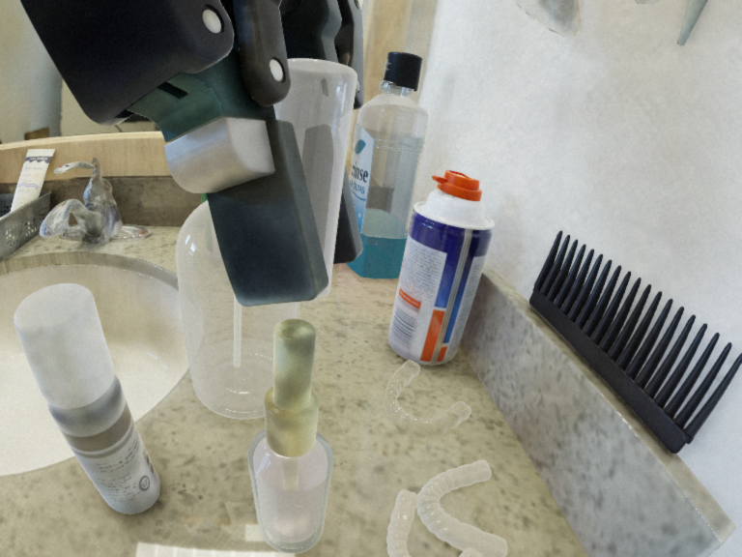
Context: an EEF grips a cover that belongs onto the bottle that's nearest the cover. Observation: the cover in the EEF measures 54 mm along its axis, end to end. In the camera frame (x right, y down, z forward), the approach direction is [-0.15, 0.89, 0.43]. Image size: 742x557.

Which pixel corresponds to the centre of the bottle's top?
x=295, y=328
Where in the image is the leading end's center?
x=290, y=285
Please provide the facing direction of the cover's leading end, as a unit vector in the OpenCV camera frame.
[-0.14, 0.92, 0.37]
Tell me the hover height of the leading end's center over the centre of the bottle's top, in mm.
13.3 mm
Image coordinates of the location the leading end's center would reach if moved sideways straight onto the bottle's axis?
x=297, y=285
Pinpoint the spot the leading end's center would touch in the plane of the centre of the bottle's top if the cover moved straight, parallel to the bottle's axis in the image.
x=288, y=328
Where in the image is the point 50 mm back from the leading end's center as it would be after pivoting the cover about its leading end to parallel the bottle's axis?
x=309, y=81
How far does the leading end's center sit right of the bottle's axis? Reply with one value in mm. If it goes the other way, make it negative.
-1.9
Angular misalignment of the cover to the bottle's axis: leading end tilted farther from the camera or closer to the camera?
closer
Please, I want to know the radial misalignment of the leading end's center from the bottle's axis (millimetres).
1.9 mm
